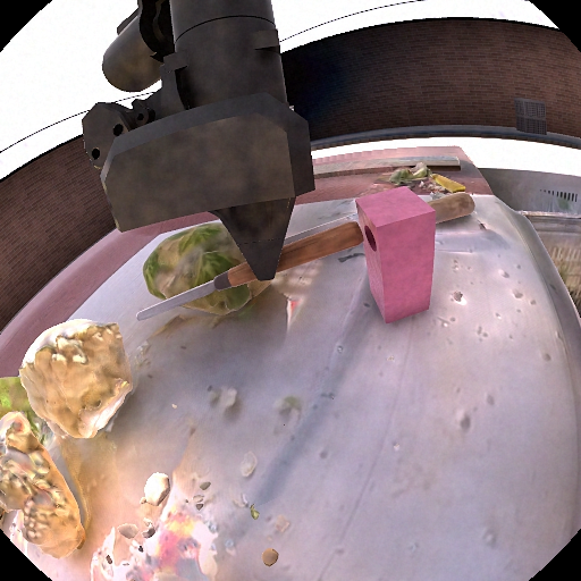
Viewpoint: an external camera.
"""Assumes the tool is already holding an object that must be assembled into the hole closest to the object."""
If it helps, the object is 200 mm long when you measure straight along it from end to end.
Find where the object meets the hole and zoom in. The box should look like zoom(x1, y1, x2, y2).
zoom(250, 120, 410, 280)
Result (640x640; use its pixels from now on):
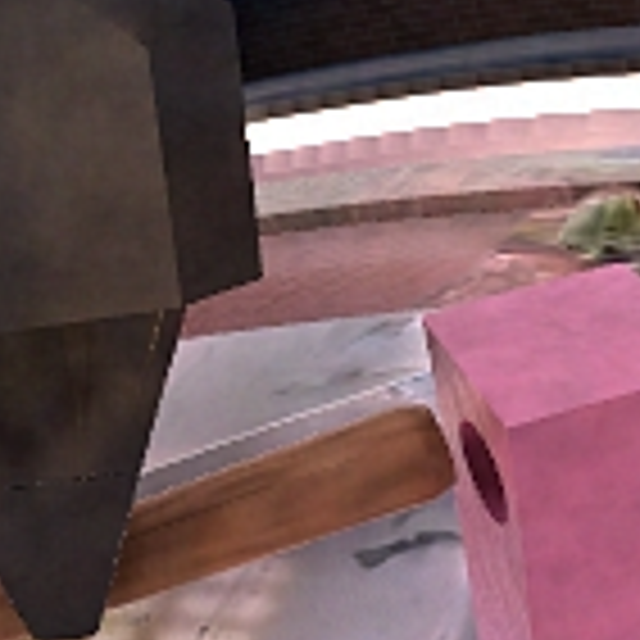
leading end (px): [445, 441]
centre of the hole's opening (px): [482, 471]
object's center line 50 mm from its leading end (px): [167, 540]
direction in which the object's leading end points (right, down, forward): [0.93, -0.32, -0.18]
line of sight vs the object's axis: 81 degrees
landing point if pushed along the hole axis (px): [459, 437]
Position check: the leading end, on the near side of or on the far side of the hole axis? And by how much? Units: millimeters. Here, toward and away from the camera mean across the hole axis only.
Can't tell exactly from this view: probably between 7 mm to the far side and 22 mm to the far side. A closer look or another angle would help.
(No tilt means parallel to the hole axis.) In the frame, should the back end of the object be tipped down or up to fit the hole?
up
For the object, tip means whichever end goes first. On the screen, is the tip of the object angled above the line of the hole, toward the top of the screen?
Yes
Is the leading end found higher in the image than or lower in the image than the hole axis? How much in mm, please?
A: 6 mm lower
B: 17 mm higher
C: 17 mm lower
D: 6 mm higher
D
